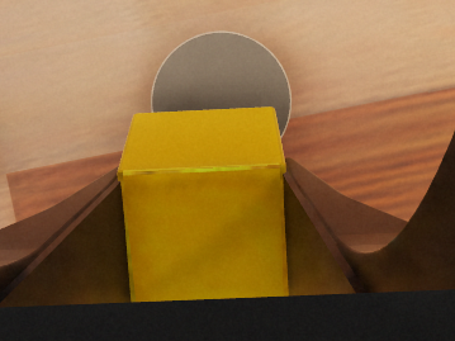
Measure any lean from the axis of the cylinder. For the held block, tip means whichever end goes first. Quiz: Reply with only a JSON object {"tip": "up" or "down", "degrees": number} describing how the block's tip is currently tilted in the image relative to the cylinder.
{"tip": "up", "degrees": 18}
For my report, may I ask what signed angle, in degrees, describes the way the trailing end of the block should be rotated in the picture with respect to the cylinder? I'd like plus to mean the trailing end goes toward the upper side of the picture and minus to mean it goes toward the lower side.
+18°
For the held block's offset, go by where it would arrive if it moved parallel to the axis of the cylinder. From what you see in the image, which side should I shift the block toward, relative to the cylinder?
The right
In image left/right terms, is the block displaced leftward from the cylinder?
Yes
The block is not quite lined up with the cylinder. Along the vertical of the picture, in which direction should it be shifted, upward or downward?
Upward
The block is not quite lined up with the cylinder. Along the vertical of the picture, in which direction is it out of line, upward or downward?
Downward
